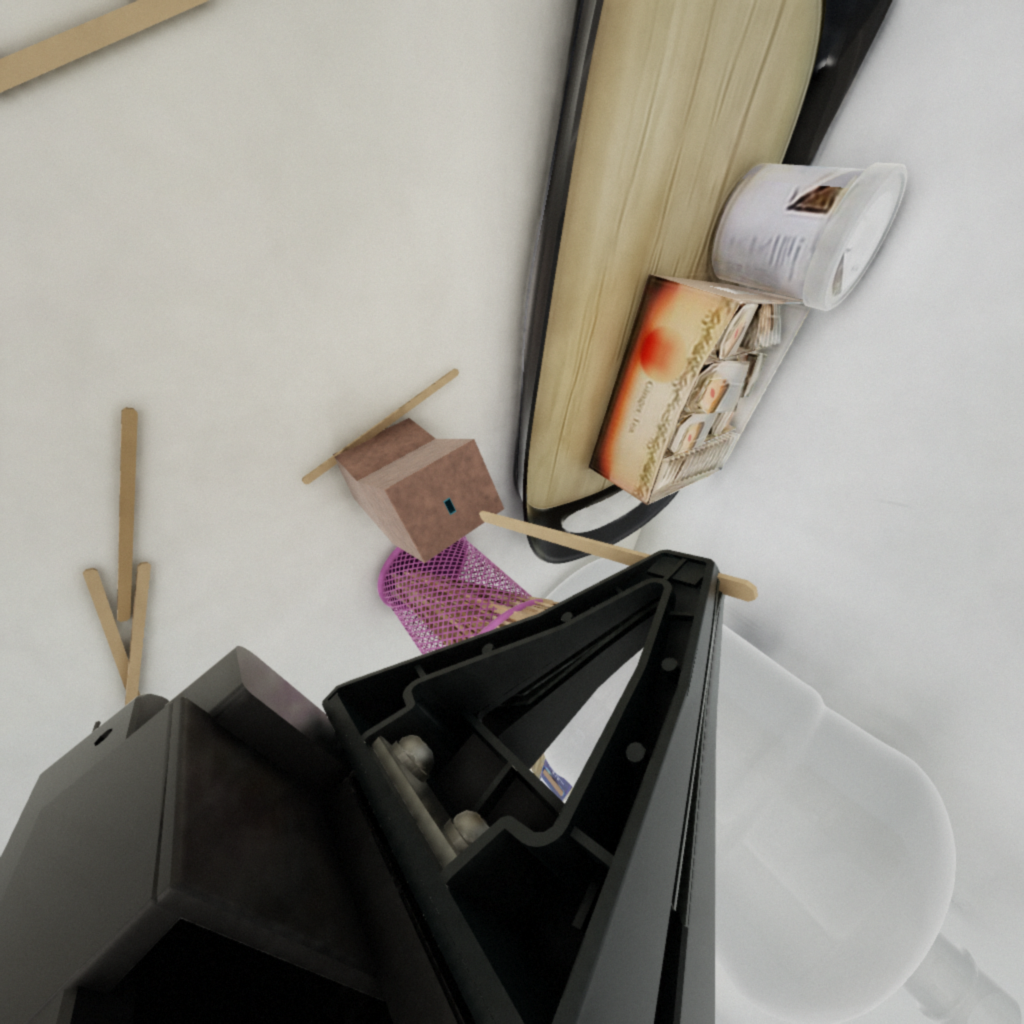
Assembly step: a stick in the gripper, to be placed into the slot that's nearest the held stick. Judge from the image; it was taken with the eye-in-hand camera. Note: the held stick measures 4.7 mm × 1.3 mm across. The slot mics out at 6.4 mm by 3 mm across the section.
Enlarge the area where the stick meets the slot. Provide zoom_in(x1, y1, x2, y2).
zoom_in(420, 440, 550, 570)
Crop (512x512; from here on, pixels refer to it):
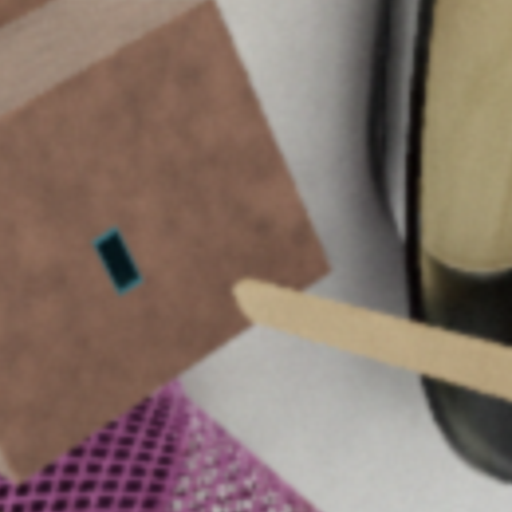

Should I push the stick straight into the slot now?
Yes. It's lined up and straight, so slide it straight in.
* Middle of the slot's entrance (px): (117, 261)
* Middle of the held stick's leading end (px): (242, 298)
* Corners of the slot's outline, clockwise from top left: (96, 244), (116, 232), (139, 277), (119, 290)
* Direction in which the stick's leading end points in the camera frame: [-0.57, -0.14, 0.81]
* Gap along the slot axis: 30 mm
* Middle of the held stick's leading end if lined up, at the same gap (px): (245, 299)
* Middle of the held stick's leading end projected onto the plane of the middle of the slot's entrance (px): (115, 260)
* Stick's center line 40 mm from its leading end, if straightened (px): (479, 368)
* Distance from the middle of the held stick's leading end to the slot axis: 0 mm
